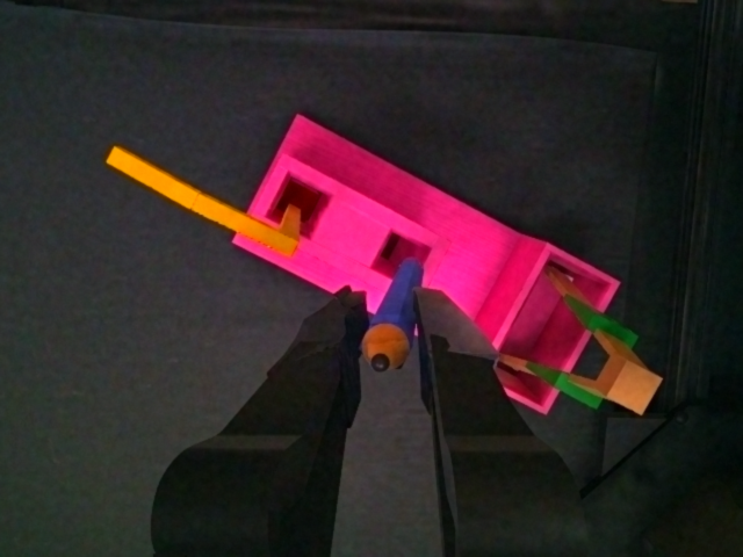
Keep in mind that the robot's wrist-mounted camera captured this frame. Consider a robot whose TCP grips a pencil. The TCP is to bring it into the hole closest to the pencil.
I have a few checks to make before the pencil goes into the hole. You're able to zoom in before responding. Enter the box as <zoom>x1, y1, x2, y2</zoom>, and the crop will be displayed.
<zoom>330, 210, 470, 350</zoom>
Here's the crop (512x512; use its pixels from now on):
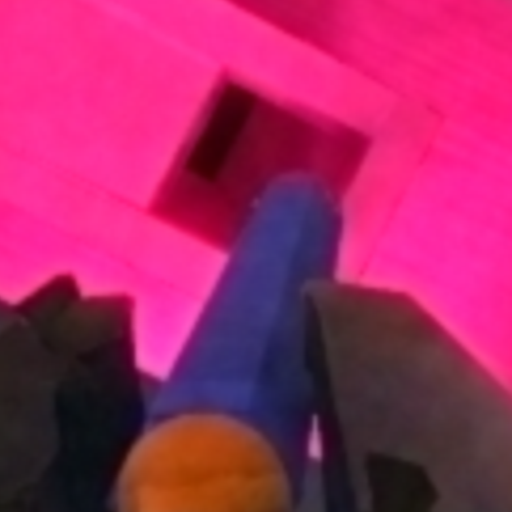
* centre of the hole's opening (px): (259, 175)
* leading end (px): (298, 213)
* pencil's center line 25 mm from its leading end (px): (291, 233)
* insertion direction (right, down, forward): [-0.09, -0.14, 0.99]
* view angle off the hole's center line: 9.9°
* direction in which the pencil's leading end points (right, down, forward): [0.08, -0.10, 0.99]
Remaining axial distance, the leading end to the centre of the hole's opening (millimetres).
Can't tell exactly when looking along the axis: about 0 to 22 mm. A side view would settle it.
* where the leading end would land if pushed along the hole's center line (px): (292, 208)
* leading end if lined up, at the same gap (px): (264, 180)
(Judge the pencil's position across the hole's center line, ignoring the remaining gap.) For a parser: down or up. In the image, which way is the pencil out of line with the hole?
down
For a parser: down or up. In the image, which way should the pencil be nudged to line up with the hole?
up
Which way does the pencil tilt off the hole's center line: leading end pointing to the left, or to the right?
right
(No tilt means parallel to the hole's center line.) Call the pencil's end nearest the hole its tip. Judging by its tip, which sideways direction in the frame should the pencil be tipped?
Left
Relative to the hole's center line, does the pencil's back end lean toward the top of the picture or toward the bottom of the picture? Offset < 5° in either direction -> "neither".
neither
